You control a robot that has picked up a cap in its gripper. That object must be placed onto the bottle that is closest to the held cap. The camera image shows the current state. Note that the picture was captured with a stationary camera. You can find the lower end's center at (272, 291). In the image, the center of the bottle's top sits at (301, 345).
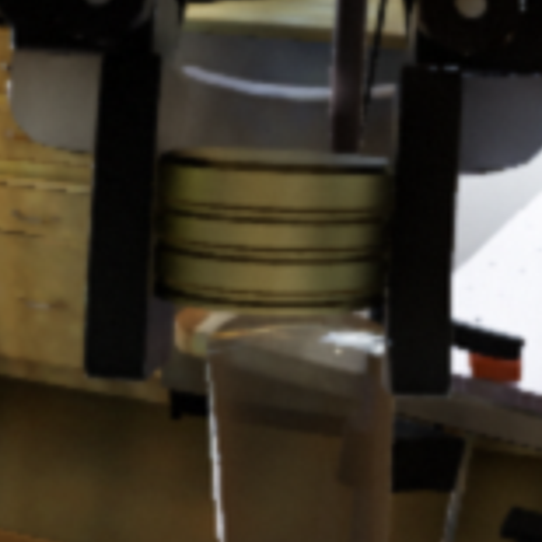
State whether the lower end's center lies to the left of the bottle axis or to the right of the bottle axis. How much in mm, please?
3.7 mm left

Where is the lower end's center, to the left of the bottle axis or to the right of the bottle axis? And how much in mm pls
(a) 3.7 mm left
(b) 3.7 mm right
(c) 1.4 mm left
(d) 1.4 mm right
a
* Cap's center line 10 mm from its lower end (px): (275, 210)
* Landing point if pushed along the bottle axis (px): (272, 356)

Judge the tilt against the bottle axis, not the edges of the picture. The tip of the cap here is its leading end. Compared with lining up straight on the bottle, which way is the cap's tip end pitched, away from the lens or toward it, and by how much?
Toward the lens, 14°

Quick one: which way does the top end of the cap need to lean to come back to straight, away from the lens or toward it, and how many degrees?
Toward the lens, 14°

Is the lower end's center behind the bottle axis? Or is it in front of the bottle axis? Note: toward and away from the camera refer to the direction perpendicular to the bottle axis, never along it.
In front

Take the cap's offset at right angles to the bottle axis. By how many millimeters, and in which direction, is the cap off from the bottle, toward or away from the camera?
3.1 mm toward the camera
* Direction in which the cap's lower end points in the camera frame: [-0.07, 0.99, 0.14]
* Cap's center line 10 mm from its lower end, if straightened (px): (273, 214)
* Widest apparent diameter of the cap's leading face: 250 px
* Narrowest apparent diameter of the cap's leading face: 47 px
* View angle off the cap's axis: 79 degrees

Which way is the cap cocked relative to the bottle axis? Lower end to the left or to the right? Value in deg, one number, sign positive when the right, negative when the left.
-2
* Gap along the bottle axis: 9.1 mm
